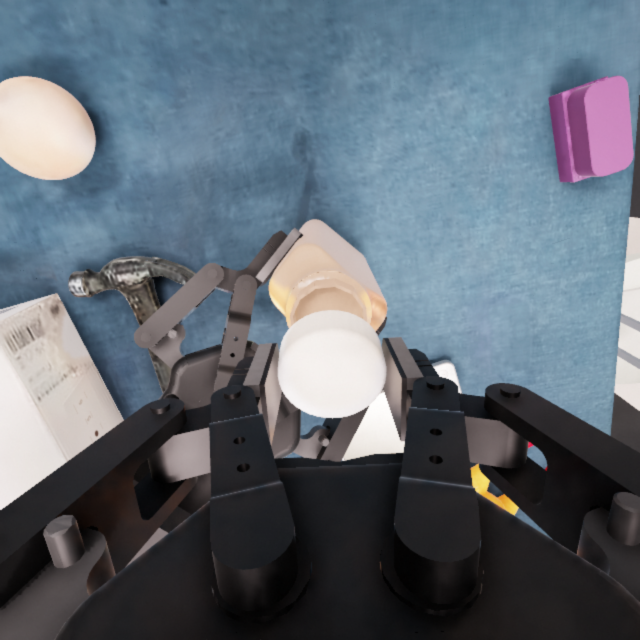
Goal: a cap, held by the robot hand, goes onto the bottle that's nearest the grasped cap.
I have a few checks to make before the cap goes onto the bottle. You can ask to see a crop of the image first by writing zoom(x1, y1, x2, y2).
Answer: zoom(220, 270, 400, 450)
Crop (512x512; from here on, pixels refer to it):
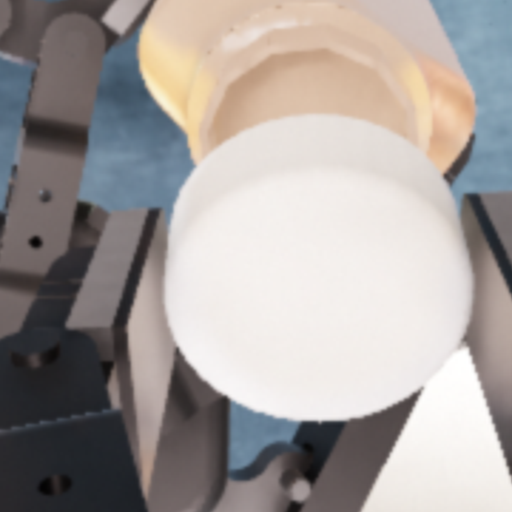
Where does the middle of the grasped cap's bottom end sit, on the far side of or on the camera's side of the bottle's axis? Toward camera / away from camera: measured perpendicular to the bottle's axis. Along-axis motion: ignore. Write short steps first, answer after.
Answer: Leading end at (315, 240), bottle at (310, 146)
Gap along the axis ≈ 24.2 mm
Pushed straight on, it lands at (313, 178)
Its miss has a component of 31.6 px away from the camera
Scale that way ≈ 5.88 px/mm
Offset = 31.6 / 5.88 = 5.4 mm
=> far side
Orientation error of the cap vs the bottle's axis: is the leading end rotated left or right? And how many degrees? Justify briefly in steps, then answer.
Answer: Leading end at (315, 240)
10 mm back along its center line: (318, 283)
If it were straight, that would be at (317, 271)
The difference has a component of 0.5 px right
At about 7.54 px/mm, that's 0.5 / 7.54 = 0.1 mm
Its tail end leans asin(0.1 / 10) = 1° that way, so its leading end points left
=> 1° left
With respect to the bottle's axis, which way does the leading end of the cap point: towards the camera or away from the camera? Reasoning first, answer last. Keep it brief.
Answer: If it were straight, the cap would be seen about 24° from end-on
It's seen about 35° from end-on
Its tail end leans 35 - 24 = 11° away from the camera, so its leading end points towards the camera
=> towards
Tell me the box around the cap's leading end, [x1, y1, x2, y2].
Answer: [170, 111, 459, 353]
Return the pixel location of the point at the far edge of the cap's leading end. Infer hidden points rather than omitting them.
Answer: (319, 353)
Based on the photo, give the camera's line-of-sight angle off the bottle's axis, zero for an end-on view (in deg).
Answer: 20
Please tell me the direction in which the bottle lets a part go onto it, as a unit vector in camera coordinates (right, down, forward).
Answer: [0.01, -0.33, 0.94]
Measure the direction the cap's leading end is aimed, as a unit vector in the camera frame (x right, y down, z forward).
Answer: [-0.01, -0.50, 0.87]
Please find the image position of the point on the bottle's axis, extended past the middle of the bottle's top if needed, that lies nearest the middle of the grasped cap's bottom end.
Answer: (312, 205)
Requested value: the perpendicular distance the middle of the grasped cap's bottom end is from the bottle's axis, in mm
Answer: 5.4
